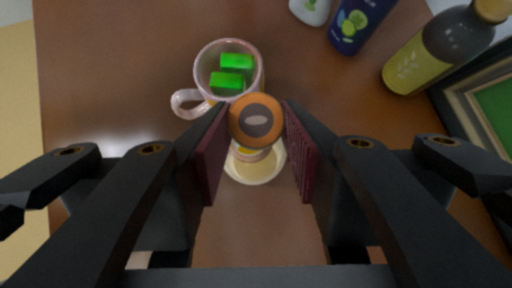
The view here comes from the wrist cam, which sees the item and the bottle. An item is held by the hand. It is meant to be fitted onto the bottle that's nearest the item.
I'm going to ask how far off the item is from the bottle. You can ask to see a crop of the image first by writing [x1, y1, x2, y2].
[190, 80, 310, 200]
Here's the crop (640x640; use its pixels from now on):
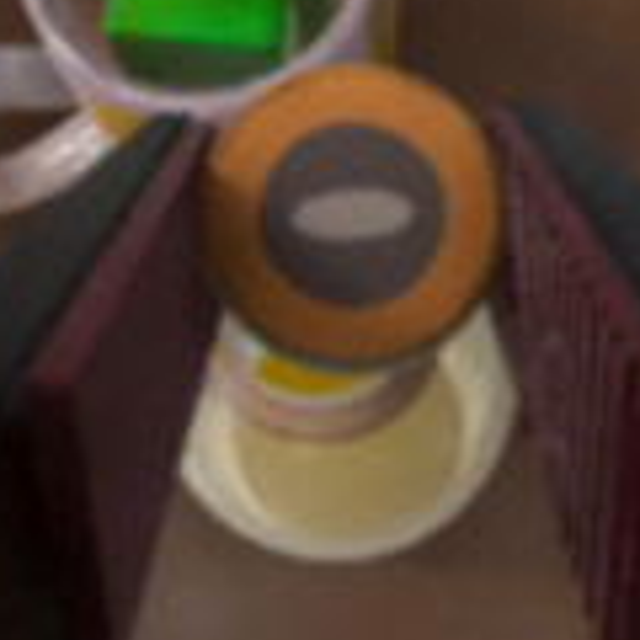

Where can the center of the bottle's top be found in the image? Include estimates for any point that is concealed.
(319, 313)

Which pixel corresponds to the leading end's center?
(353, 236)

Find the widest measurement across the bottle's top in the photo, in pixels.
243 px

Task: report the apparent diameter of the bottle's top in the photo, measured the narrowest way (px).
231 px

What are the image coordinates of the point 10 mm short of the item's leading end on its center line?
(352, 221)

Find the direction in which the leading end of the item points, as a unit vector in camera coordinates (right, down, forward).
[0.01, 0.06, 1.00]

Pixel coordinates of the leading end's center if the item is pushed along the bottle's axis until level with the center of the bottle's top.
(357, 289)

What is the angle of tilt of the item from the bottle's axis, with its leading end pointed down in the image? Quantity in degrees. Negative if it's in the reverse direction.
-7

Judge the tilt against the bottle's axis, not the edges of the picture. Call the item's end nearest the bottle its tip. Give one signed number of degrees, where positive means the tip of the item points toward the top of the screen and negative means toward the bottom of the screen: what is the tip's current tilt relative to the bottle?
7

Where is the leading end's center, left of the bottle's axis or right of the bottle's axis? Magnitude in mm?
right, 5 mm

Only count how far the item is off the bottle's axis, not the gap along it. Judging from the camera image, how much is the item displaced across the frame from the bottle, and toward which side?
5 mm toward the right

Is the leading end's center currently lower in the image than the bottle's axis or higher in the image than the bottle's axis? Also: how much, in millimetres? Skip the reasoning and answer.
higher, 3 mm

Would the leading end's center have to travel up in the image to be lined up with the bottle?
no
